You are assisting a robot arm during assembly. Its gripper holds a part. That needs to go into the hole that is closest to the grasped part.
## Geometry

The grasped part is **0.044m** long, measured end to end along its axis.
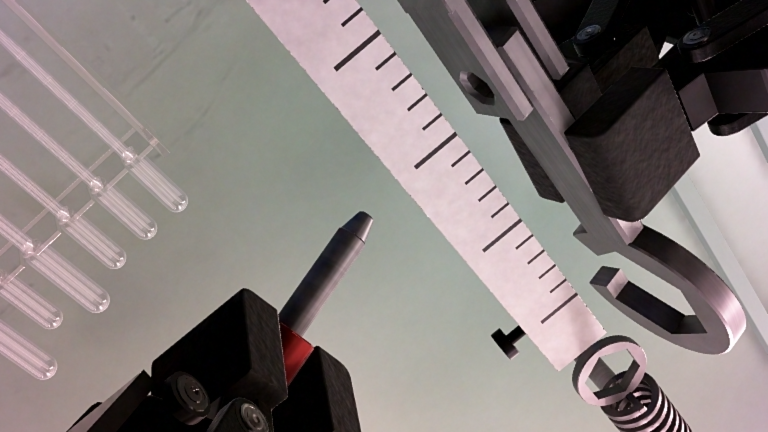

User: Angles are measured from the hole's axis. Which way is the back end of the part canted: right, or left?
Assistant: It's canted right.
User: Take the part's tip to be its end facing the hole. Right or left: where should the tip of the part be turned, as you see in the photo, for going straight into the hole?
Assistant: right
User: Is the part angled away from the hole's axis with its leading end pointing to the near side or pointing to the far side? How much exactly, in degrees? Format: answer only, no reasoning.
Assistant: 2 degrees to the near side
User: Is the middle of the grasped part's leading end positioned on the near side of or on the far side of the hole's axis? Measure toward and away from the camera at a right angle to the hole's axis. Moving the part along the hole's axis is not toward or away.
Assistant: far side
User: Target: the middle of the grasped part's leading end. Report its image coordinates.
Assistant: (367, 215)
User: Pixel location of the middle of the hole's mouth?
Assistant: (477, 88)
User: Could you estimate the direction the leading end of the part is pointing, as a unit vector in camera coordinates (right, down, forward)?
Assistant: [0.56, -0.80, 0.21]
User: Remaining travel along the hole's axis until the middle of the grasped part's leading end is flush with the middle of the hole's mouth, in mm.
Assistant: 24.8 mm
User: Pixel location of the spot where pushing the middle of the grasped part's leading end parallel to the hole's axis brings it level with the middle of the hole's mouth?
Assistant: (464, 106)
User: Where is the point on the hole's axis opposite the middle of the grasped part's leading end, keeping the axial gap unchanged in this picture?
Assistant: (374, 202)
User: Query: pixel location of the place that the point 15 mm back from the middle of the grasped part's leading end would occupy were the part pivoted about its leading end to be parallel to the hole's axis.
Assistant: (304, 285)
